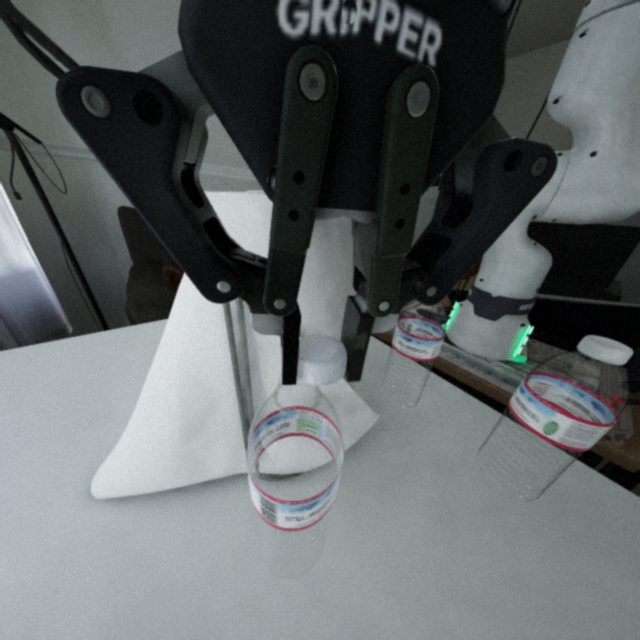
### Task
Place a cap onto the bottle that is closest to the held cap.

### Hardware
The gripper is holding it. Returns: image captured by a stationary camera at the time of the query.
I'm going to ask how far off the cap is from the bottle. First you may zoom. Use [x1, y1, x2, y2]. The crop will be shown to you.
[250, 290, 390, 430]
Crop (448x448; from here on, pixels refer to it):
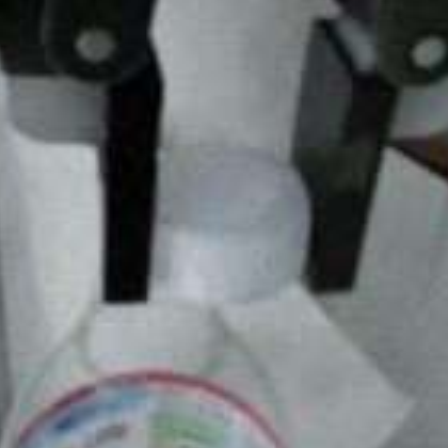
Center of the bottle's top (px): [155, 288]
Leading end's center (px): [220, 243]
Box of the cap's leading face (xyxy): [133, 192, 306, 307]
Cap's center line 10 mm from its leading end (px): [224, 194]
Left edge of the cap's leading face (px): [133, 239]
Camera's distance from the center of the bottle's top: 12.9 cm
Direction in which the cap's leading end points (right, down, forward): [-0.07, 0.88, 0.48]
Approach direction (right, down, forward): [-0.07, 0.88, 0.46]
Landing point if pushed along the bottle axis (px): [215, 297]
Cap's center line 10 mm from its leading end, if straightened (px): [225, 193]
